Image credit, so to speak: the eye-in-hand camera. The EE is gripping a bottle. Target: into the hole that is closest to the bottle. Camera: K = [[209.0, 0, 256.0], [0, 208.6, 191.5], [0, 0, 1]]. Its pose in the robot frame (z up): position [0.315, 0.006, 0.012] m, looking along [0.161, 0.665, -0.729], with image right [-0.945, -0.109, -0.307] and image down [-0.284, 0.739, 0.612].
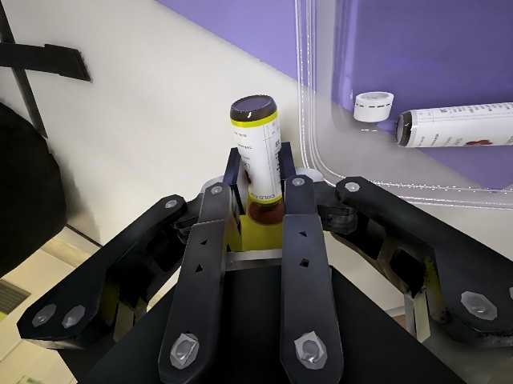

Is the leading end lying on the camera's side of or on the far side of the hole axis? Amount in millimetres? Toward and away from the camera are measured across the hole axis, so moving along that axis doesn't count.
far side, 4 mm

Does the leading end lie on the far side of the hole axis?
yes

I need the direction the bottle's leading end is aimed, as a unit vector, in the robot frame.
[-0.25, 0.96, -0.10]

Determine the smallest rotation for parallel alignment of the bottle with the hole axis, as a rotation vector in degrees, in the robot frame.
[6, 2, 1]

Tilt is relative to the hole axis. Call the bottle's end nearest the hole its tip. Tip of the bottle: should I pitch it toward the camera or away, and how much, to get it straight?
Toward, 6°

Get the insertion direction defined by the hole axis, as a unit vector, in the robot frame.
[-0.26, 0.97, 0.00]

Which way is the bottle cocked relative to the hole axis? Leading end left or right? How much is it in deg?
right, 2°
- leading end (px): (269, 201)
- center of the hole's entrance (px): (270, 208)
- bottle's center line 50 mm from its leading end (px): (258, 139)
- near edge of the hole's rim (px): (272, 224)
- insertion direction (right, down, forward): [0.14, 0.79, 0.60]
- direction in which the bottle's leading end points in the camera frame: [0.16, 0.72, 0.68]
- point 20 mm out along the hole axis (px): (266, 185)
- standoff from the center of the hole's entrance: 3 mm
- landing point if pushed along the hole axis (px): (269, 205)
